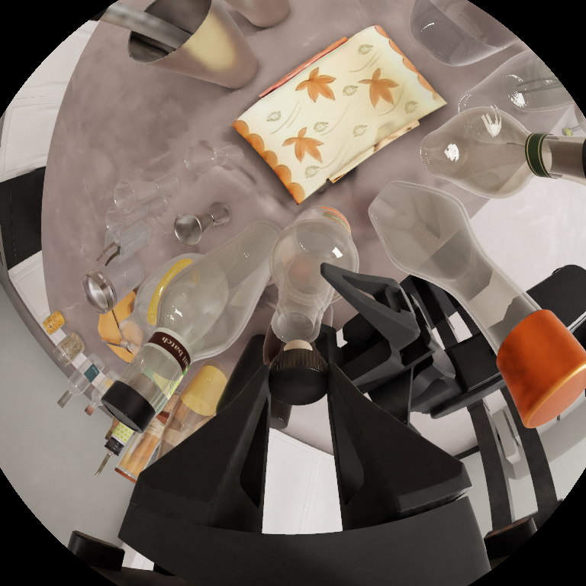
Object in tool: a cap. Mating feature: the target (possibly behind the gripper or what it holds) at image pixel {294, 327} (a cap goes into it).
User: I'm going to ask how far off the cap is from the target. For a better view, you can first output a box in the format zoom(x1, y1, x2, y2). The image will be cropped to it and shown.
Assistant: zoom(230, 310, 350, 430)
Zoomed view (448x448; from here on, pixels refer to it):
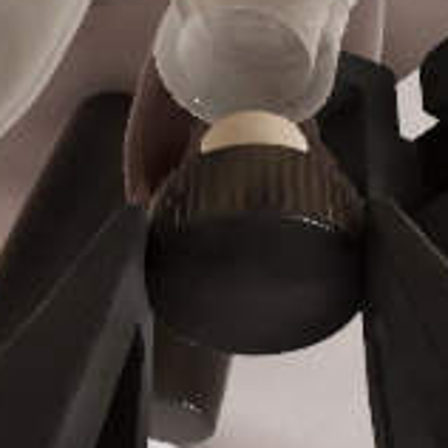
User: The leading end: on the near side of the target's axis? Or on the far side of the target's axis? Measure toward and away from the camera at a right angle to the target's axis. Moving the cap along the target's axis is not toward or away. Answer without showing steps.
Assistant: Near side
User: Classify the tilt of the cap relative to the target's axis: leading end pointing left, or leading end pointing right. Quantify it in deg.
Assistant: Left, 10°
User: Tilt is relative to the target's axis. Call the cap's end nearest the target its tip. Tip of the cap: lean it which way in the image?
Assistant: Right
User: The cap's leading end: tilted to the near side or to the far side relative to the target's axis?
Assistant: Far side
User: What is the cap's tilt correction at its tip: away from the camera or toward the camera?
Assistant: The tip needs 6° toward the camera.
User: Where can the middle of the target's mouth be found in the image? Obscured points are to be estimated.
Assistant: (242,67)
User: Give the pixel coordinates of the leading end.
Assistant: (253,149)
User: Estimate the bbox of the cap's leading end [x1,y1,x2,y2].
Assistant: [200, 107, 306, 187]
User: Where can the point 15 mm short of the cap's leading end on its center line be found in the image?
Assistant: (255,222)
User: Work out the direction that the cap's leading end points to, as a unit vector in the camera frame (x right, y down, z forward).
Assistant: [0.00, -0.44, 0.90]
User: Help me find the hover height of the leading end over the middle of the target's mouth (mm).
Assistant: 19.2 mm
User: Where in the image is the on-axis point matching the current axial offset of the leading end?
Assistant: (218,148)
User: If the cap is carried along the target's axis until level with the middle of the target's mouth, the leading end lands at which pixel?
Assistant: (273,67)
